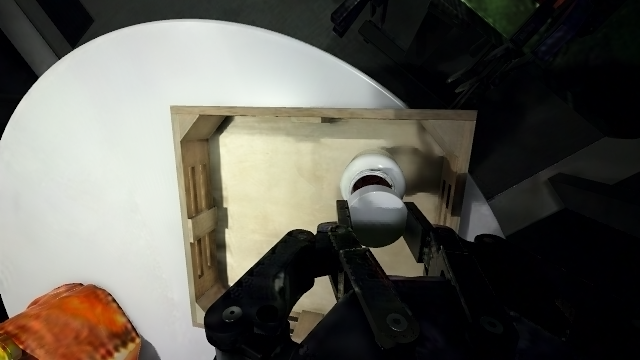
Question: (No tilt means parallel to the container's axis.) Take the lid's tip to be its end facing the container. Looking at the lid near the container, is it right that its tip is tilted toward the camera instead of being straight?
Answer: Yes
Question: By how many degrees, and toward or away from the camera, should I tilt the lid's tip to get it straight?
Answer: 6.3 degrees, away from the camera.
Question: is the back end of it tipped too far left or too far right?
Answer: right
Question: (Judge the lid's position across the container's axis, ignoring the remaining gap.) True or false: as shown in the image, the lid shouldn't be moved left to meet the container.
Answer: False
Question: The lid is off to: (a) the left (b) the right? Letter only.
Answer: b
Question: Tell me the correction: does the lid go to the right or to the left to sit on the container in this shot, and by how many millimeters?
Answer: To the left, 2.2 millimeters
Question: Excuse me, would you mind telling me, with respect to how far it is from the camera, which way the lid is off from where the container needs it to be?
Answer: Too far from the camera
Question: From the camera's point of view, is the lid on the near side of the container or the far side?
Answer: The far side.
